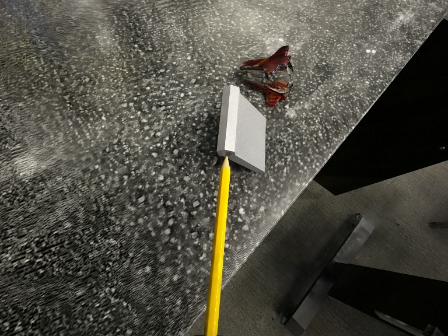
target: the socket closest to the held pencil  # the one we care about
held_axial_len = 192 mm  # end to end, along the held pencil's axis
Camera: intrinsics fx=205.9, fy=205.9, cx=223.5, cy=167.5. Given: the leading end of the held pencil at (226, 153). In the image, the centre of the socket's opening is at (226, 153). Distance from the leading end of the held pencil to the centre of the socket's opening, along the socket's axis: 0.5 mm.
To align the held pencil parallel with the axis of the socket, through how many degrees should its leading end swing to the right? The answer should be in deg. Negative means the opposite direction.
-0.2
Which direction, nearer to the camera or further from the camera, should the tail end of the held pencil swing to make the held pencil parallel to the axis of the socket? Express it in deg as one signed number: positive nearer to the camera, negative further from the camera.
-4.9
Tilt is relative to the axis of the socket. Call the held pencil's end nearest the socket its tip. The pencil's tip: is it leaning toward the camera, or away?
away
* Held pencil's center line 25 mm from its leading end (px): (224, 184)
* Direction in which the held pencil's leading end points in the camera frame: [0.09, -0.92, 0.39]
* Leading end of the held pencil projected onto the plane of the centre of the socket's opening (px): (226, 152)
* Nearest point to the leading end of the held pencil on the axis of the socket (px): (226, 154)
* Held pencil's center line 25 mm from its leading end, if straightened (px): (224, 185)
